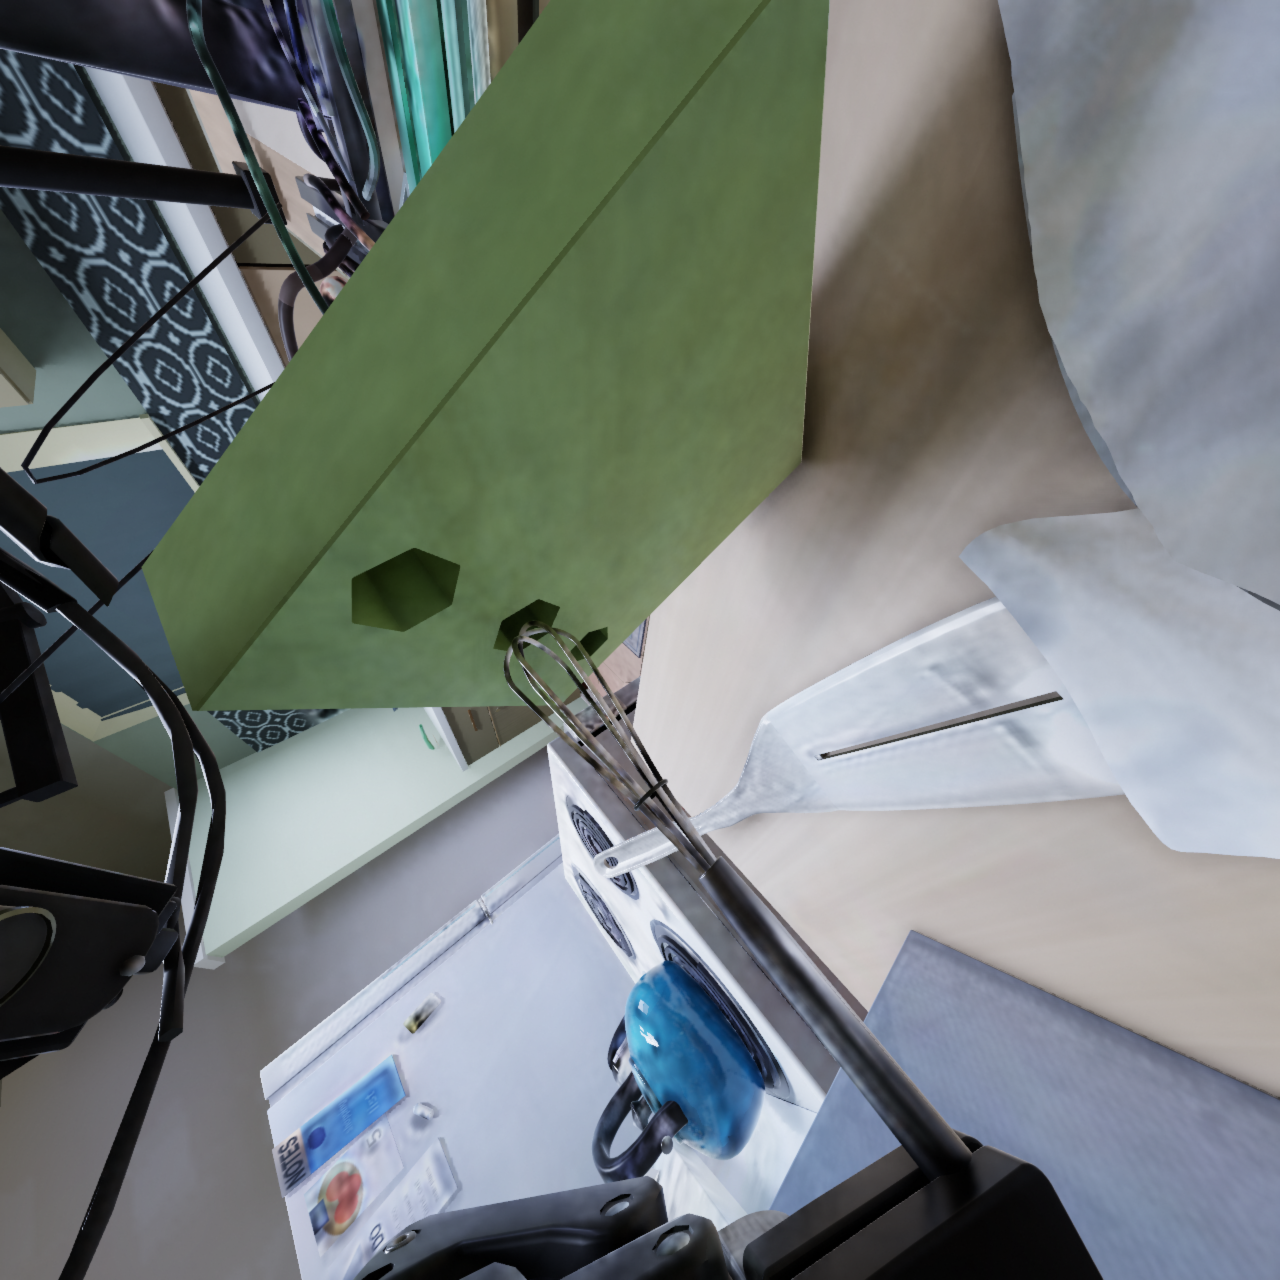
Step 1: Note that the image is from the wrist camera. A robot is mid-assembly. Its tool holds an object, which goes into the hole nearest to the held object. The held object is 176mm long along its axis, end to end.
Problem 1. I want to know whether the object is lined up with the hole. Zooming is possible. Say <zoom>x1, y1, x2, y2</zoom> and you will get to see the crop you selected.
<zoom>390, 490, 770, 870</zoom>
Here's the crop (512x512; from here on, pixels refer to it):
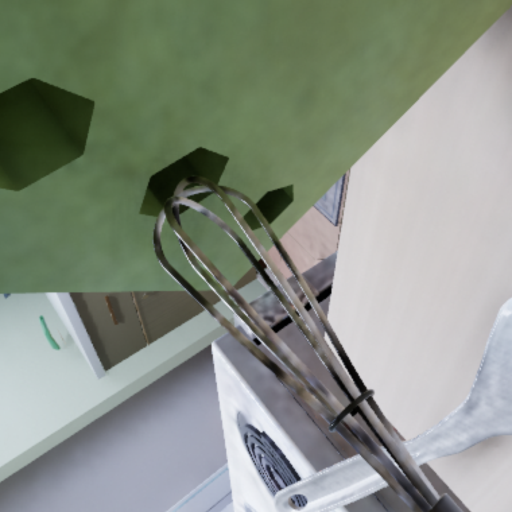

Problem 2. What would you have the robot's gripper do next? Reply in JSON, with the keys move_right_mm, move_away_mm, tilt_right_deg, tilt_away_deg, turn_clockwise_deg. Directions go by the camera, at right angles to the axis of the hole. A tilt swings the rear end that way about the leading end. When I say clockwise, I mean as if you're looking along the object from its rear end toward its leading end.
{"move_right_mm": 2.2, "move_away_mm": 5.7, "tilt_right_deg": -1, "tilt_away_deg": 3, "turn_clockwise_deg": 0}

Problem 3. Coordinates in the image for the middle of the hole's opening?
(185, 184)

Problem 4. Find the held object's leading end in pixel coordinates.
(175, 191)

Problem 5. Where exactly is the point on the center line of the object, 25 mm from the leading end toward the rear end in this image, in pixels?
(258, 294)

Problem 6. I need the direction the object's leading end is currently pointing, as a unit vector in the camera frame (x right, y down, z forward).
[-0.64, -0.67, 0.38]

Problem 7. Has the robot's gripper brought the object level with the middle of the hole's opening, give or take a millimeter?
no

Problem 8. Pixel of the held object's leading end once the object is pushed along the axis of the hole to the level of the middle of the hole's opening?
(165, 179)

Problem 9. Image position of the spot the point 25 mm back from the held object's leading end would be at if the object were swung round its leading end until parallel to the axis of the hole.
(257, 298)
